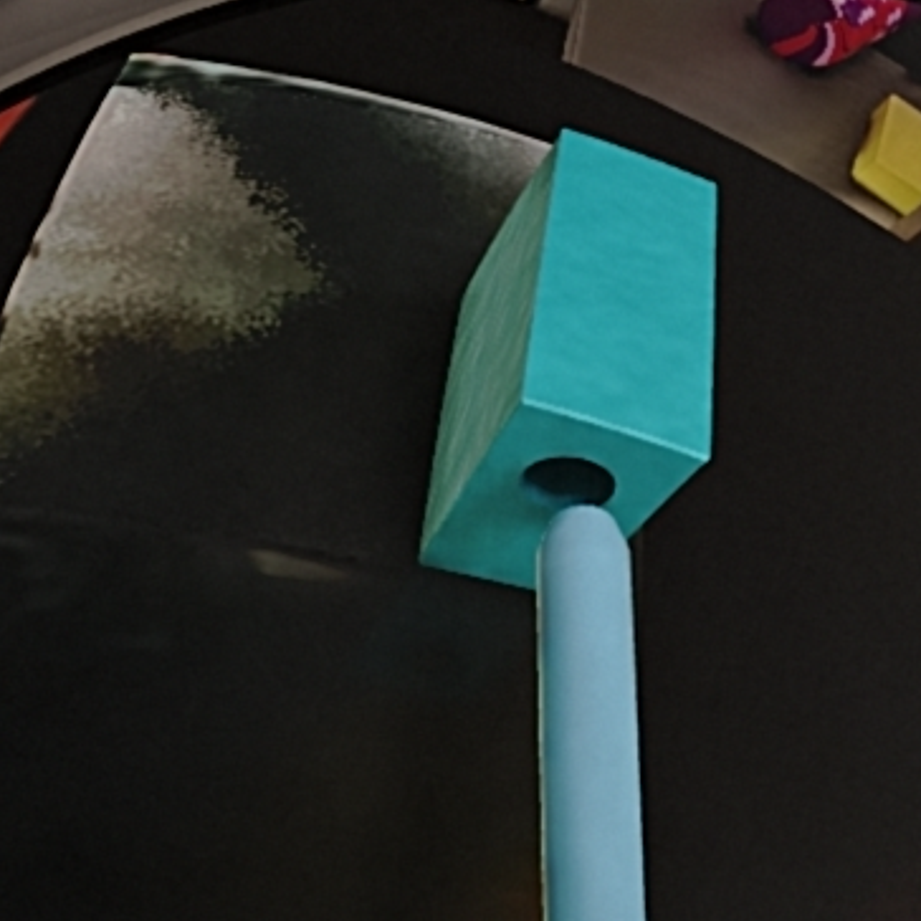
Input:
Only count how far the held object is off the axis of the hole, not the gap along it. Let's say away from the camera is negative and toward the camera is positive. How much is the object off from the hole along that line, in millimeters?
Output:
+5.8 mm

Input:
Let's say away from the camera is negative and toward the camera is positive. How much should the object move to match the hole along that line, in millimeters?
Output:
-5.8 mm

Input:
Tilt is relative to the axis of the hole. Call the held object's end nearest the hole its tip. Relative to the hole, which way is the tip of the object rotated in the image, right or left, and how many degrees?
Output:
Left, 5 degrees

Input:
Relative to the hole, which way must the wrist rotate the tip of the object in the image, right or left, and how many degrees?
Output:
Right, 5 degrees

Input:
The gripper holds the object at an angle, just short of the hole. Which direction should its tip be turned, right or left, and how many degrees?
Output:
Right, 5 degrees

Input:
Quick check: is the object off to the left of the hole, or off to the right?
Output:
It's off to the right.

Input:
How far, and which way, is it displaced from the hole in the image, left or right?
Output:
1.9 mm right

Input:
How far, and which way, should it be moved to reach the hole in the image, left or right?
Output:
1.9 mm left

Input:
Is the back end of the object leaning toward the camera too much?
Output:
Yes

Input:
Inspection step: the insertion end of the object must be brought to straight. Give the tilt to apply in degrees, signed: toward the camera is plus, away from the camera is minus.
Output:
6°

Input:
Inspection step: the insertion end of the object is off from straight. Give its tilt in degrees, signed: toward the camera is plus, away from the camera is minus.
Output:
-6°
